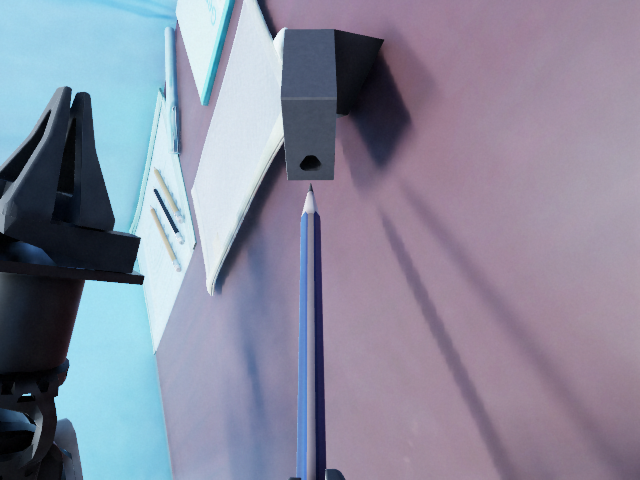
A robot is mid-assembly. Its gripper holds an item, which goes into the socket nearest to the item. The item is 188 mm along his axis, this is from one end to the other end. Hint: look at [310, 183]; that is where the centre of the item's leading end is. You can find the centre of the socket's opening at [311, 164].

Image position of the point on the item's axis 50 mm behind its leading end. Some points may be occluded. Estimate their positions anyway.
[310, 285]
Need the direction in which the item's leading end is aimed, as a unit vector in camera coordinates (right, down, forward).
[-0.02, -0.73, 0.68]
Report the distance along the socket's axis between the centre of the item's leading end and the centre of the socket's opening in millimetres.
6.1 mm
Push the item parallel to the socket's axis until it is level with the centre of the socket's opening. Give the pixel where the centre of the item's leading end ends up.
[310, 172]
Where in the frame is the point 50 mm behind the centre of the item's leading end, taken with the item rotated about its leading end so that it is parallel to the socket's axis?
[310, 296]
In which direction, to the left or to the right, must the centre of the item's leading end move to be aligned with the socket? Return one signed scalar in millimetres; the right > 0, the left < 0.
0.1
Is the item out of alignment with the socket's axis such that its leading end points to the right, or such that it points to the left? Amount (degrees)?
0 degrees
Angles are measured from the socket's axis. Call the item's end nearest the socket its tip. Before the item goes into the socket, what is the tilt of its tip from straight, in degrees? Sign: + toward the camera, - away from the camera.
-8°
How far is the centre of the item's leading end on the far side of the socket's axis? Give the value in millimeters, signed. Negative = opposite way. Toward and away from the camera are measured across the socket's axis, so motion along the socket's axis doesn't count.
4.7
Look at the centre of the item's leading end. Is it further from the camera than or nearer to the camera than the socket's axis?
further
